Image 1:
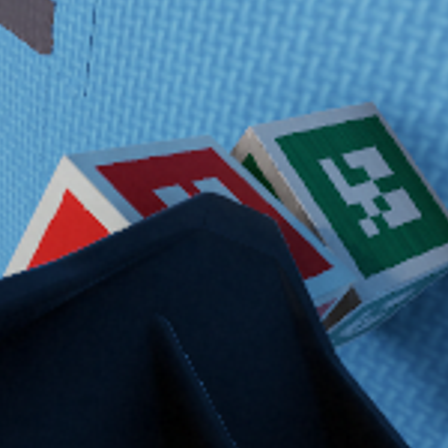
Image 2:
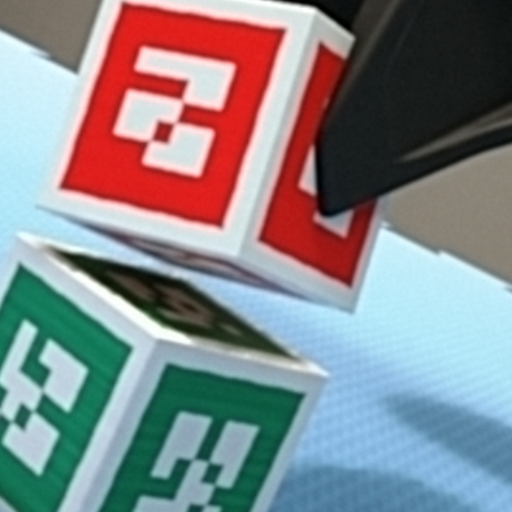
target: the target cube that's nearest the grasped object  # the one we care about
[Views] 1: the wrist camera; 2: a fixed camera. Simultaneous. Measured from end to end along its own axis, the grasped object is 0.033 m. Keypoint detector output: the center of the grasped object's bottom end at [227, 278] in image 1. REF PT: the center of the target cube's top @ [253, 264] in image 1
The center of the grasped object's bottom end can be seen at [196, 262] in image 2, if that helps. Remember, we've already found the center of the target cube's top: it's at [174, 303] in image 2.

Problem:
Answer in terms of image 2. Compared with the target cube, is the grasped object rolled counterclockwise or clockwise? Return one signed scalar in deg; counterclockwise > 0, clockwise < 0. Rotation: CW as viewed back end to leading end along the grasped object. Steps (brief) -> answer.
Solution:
Across its leading end, its midline runs from [101, 237] to [298, 289]
Matched to the target cube, that would run from [116, 243] to [285, 283]
So it's rolled about 11° counterclockwise
Answer: +11

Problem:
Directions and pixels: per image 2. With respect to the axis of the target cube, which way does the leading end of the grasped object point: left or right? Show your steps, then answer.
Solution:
Leading end at [196, 262]
30 mm back along its center line: [264, 52]
If it were straight, that would be at [290, 58]
The difference has a component of 26.6 px left
At about 7.45 px/mm, that's 26.6 / 7.45 = 3.6 mm
Its back end leans asin(3.6 / 30) = 7° that way, so its leading end points right
Answer: right

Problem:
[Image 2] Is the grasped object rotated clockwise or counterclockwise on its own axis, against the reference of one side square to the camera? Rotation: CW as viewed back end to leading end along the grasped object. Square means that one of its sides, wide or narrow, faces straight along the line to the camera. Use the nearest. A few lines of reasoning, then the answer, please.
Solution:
Across its leading end, its midline runs from [101, 237] to [298, 289]
Square to the camera, that would run from [79, 225] to [313, 299]
So it's rolled about 34° clockwise
Answer: clockwise

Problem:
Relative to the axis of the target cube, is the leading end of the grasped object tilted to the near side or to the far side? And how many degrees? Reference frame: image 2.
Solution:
14 degrees to the near side
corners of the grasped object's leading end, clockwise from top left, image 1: [209, 133], [358, 278], [244, 415], [119, 279]
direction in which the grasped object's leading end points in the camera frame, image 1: [0.56, -0.26, 0.78]
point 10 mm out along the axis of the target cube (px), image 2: [205, 235]
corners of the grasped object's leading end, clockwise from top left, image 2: [32, 207], [235, 259], [354, 315], [164, 265]
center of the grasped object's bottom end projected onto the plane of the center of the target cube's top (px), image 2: [177, 304]
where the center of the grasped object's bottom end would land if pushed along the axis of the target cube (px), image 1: [255, 268]
